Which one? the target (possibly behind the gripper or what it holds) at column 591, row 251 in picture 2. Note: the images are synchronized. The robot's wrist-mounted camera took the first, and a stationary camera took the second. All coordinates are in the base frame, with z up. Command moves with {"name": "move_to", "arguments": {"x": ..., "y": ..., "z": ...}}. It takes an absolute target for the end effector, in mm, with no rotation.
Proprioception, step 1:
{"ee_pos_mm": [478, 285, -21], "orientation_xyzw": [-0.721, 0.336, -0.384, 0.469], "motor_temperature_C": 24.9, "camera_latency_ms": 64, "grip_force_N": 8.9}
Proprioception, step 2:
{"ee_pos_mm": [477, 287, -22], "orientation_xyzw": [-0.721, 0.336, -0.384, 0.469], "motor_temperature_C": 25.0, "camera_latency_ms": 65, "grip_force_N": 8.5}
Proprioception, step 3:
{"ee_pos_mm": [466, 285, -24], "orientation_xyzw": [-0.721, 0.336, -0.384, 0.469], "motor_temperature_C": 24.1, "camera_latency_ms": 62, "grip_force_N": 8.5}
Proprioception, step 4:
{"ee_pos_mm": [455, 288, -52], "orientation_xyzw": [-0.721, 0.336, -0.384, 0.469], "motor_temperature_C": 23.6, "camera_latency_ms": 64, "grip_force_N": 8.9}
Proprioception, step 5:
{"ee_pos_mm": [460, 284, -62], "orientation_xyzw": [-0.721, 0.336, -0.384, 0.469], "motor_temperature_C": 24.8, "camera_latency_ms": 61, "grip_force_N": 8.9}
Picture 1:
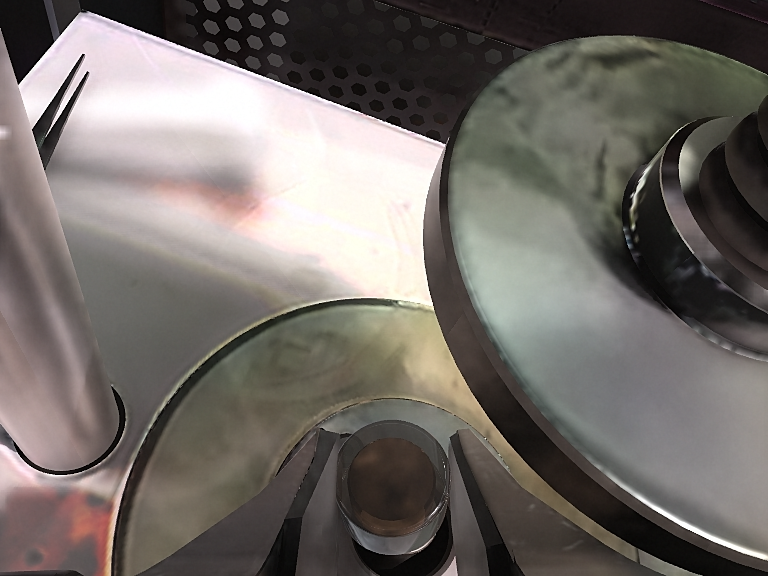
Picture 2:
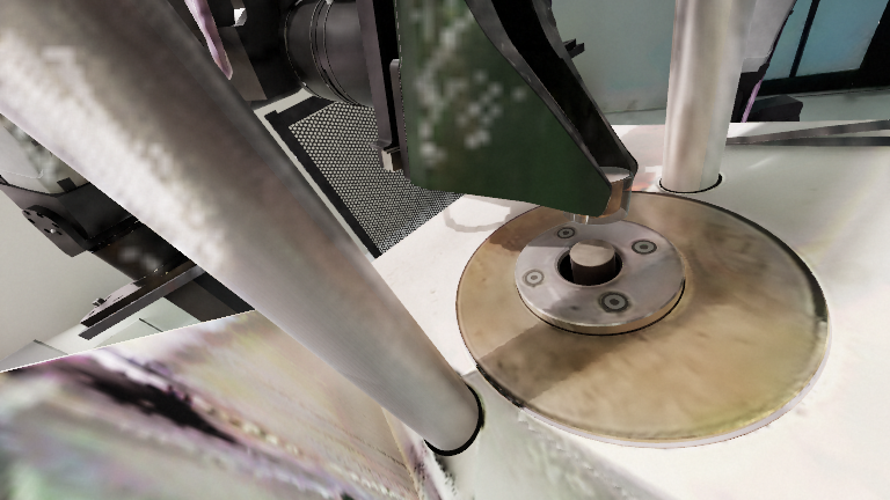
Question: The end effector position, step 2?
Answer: [477, 287, -22]
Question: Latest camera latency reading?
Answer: 61 ms
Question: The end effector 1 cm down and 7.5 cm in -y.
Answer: {"name": "move_to", "arguments": {"x": 460, "y": 209, "z": -72}}
